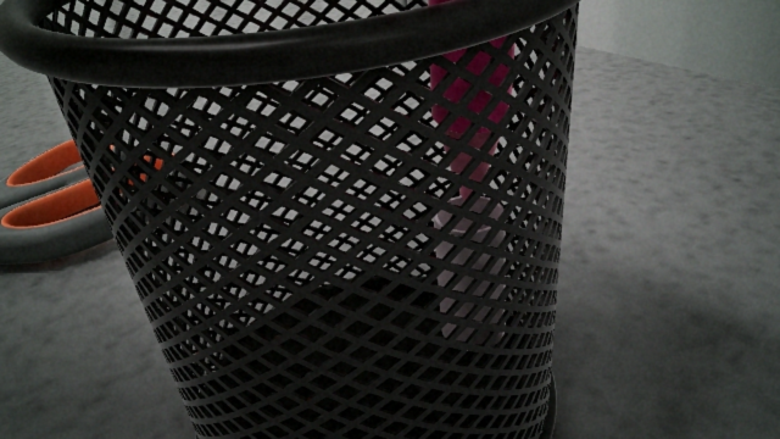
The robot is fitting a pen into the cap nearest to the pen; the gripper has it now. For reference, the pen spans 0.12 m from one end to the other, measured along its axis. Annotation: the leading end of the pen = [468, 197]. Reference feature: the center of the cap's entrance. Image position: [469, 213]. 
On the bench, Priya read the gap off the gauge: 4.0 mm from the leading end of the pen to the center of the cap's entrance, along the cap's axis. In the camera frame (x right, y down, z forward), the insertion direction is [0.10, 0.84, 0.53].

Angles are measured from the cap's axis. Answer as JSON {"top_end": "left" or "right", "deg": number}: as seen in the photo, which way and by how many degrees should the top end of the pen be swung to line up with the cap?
{"top_end": "left", "deg": 2}
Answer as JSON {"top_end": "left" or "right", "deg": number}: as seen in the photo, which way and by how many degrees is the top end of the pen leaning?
{"top_end": "right", "deg": 2}
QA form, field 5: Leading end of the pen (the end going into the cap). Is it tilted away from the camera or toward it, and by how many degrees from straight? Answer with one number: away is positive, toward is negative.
10°
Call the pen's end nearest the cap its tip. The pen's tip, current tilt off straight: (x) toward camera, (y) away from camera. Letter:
y
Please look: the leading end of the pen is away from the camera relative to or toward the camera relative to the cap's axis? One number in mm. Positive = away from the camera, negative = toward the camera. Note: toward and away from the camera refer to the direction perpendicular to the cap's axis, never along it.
0.2
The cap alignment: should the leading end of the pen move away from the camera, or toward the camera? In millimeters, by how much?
Toward, 0.2 mm
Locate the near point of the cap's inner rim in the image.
[469, 231]
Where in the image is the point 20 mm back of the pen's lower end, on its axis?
[470, 123]
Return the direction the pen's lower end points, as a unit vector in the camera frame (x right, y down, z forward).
[0.07, 0.73, 0.68]
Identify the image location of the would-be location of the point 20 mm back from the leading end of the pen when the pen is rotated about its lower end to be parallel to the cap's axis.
[465, 114]
